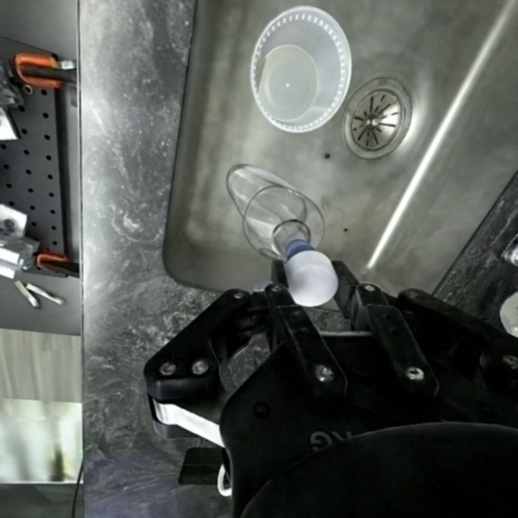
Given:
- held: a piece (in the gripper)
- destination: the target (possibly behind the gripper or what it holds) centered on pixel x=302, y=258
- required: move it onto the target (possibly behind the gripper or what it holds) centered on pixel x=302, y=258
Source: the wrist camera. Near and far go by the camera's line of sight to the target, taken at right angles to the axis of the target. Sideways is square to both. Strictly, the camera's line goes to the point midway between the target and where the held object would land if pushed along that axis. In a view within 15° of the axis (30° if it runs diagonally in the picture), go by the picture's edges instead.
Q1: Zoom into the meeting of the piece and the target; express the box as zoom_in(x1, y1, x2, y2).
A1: zoom_in(270, 210, 370, 310)
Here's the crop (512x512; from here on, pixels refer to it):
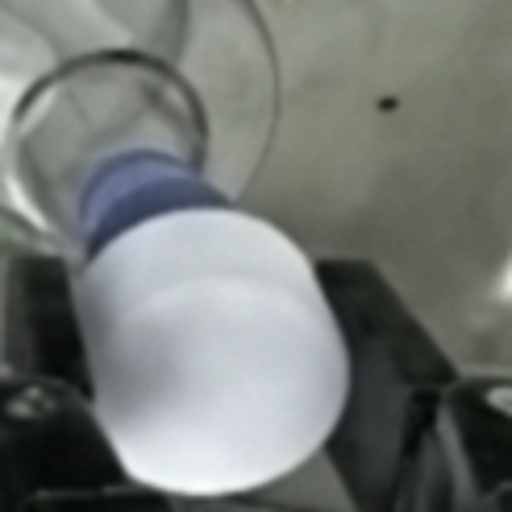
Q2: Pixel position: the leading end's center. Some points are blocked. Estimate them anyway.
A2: x=192, y=317
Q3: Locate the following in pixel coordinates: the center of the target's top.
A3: x=164, y=249
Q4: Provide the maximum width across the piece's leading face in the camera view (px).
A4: 251 px
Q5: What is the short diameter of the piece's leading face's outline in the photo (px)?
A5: 205 px
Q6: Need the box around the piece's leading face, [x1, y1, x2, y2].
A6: [68, 208, 317, 416]
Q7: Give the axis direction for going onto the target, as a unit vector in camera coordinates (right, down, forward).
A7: [-0.12, -0.46, 0.88]
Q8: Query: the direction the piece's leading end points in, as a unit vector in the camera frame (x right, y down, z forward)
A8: [0.00, -0.49, 0.87]
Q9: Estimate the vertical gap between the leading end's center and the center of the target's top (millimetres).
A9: 5 mm
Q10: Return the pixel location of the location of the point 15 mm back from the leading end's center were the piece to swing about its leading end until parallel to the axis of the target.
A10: x=228, y=379
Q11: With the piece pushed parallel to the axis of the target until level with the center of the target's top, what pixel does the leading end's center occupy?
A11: x=182, y=298
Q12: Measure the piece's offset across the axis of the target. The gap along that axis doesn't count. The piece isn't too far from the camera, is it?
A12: Yes, it is.
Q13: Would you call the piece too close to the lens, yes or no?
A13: No
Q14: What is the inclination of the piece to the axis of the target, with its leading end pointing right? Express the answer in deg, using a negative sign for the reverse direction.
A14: 6
